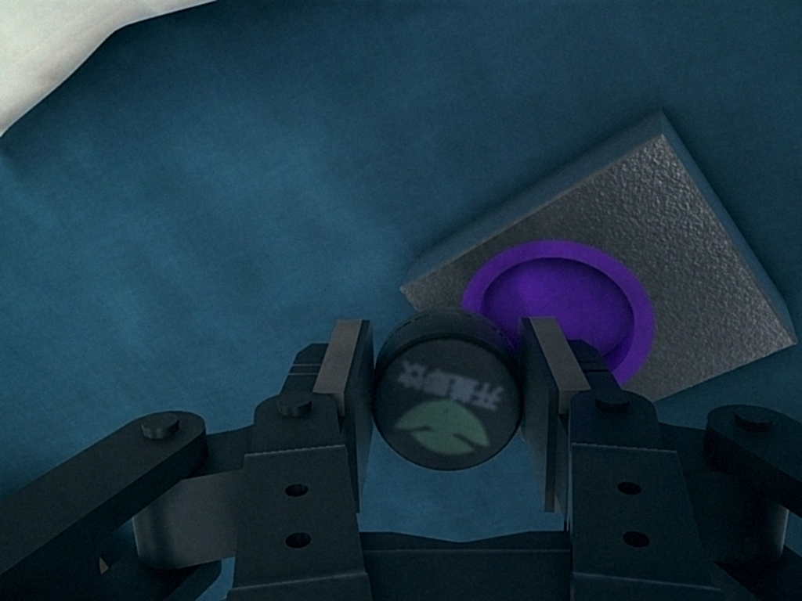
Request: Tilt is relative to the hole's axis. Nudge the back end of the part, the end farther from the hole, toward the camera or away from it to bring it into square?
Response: Away from it
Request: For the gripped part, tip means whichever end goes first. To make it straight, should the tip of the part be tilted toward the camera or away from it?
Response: The tip should be tilted 14° toward the camera.
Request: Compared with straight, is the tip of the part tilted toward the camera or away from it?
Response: The tip is tilted 14° away from the camera.
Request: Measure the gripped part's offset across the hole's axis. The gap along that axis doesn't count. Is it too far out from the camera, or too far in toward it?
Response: Too far out from the camera, 7.5 mm.
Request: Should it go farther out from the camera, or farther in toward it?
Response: Farther in toward the camera, 7.5 mm.
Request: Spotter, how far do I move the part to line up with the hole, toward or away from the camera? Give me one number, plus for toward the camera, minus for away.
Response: +7.5 mm
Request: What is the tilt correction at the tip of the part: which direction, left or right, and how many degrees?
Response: Right, 9°
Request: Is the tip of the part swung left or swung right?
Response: It's swung left.
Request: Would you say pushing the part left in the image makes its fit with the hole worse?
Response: Yes
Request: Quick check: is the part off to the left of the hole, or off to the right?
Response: It's off to the left.
